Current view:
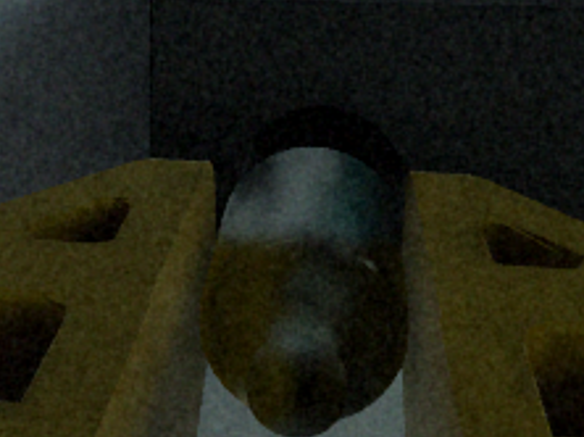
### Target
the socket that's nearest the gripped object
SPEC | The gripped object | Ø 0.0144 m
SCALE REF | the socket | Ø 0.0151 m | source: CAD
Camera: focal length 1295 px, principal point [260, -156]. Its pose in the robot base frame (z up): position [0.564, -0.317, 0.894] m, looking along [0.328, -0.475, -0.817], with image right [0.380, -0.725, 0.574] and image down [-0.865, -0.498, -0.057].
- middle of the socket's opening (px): [322, 185]
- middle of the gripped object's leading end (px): [314, 230]
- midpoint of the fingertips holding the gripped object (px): [308, 225]
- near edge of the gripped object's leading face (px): [321, 143]
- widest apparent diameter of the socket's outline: 164 px
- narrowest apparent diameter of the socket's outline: 158 px
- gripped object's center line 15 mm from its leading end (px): [302, 331]
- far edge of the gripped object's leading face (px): [307, 314]
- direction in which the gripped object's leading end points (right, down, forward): [0.09, -0.16, 0.98]
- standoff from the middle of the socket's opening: 17.6 mm
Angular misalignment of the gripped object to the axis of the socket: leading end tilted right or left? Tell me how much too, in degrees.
0.7° right
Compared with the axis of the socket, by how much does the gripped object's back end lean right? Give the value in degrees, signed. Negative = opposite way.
-0.7
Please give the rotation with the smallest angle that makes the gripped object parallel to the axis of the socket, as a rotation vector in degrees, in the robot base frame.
[-1, 4, -3]
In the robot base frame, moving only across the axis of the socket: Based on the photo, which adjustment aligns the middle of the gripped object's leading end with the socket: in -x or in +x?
-x
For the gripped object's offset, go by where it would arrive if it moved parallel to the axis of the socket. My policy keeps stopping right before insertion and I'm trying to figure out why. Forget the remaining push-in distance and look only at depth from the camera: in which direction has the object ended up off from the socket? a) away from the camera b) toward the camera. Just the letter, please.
b
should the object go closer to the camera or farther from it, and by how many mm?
farther from the camera, 2.6 mm
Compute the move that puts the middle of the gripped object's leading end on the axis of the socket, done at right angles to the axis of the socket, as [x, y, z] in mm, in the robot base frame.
[-2.1, -1.5, -0.2]
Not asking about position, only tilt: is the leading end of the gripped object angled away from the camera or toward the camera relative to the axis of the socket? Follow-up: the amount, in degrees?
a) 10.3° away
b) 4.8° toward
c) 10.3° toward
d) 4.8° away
b
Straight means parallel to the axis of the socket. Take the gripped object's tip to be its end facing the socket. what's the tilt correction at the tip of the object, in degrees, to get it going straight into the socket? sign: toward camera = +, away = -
-4.8°
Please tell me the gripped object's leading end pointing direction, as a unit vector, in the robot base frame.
[0.50, -0.45, -0.74]
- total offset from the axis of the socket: 2.6 mm
